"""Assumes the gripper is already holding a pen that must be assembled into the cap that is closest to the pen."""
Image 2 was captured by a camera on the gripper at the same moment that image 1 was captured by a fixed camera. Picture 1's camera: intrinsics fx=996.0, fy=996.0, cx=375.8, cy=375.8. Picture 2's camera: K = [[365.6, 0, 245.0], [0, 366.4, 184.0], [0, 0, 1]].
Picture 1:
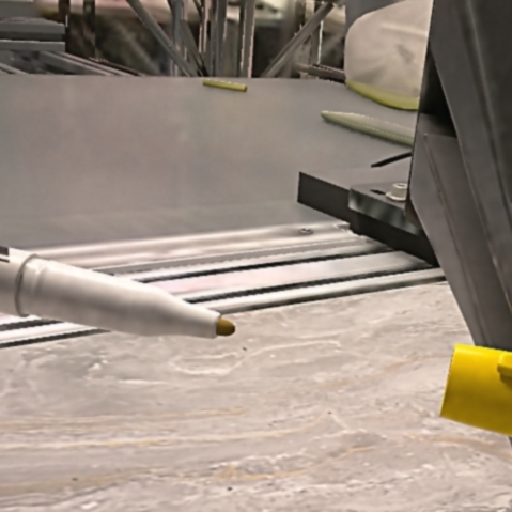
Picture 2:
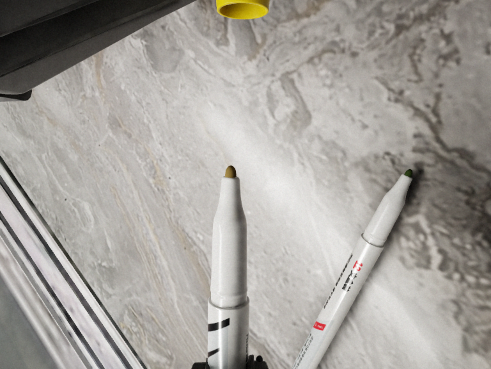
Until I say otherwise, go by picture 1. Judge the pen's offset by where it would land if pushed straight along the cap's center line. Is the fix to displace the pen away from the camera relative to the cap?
No
